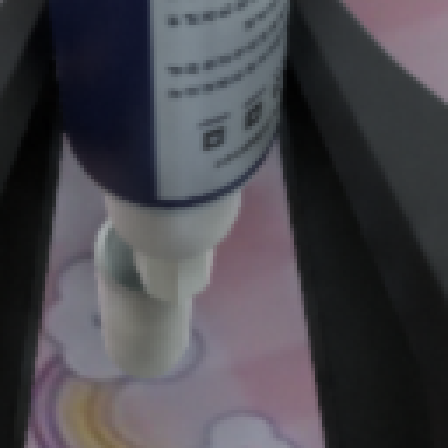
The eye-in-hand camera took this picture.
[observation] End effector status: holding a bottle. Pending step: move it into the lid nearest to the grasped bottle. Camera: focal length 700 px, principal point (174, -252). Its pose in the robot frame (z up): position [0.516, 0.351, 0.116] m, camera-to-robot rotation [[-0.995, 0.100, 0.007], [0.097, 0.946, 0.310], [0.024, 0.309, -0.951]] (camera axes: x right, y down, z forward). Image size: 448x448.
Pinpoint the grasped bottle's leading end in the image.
(174, 258)
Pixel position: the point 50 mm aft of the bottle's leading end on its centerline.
(171, 64)
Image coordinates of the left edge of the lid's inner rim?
(102, 249)
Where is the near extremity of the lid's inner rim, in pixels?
(144, 290)
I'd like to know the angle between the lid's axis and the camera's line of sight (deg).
36.5 deg
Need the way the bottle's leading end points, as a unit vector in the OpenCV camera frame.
[0.01, 0.89, 0.46]
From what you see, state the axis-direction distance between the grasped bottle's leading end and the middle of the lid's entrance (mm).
5.0 mm
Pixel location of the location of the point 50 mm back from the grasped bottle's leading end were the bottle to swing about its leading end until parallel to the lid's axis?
(172, 23)
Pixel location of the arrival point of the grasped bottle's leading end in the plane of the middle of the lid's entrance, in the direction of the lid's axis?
(174, 279)
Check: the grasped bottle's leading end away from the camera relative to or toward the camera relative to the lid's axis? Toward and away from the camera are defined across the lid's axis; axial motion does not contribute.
Toward
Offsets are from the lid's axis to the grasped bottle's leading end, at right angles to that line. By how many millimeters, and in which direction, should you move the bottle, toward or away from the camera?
6.1 mm away from the camera
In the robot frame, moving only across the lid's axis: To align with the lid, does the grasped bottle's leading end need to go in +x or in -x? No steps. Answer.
+x
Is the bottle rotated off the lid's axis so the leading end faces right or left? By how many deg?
Right, 0.6 deg
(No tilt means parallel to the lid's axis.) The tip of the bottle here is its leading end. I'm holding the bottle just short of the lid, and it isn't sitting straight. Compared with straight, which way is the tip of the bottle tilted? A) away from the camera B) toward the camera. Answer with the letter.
A
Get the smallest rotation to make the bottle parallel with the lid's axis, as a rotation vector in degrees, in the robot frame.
[9, -1, 0]
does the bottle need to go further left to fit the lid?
yes
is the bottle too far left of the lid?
no
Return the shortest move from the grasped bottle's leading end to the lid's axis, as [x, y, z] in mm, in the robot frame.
[5.5, -0.5, -6.0]
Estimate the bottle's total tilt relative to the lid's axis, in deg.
9.1 deg
